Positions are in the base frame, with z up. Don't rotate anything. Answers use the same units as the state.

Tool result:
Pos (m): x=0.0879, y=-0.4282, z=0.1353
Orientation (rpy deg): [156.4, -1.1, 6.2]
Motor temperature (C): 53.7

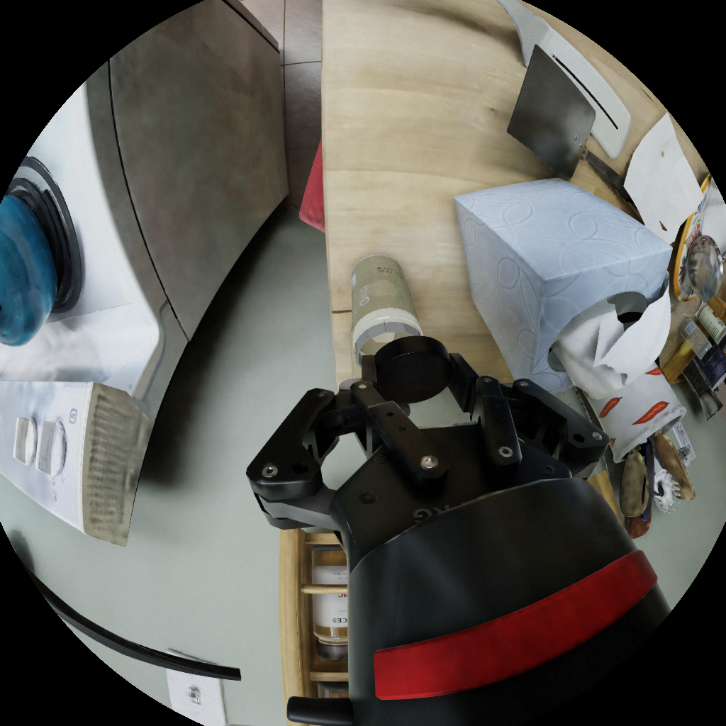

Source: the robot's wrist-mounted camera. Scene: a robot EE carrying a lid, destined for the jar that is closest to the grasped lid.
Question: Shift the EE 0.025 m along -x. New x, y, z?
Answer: x=0.0629, y=-0.4282, z=0.1353

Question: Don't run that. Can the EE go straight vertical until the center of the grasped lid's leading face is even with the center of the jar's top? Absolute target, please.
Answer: x=0.0879, y=-0.4282, z=0.1295
